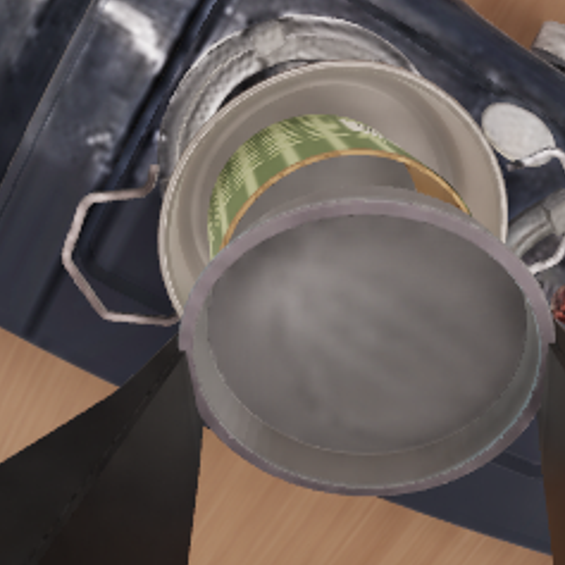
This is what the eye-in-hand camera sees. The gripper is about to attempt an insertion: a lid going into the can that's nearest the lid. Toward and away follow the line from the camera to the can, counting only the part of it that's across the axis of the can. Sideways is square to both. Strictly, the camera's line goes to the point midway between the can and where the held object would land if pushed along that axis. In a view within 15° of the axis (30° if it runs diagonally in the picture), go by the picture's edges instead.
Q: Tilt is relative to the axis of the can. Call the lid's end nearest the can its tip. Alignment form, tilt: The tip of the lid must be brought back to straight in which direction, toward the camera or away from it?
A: The tip must be brought back 5° away from the camera.
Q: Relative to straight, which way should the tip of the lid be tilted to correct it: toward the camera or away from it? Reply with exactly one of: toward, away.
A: away
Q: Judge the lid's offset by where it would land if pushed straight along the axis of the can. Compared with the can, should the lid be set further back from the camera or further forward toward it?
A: Further back
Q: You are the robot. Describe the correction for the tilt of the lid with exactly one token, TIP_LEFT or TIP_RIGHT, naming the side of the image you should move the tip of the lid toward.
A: TIP_LEFT
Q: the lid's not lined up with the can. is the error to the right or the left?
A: to the left
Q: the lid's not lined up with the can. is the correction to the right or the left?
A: to the right
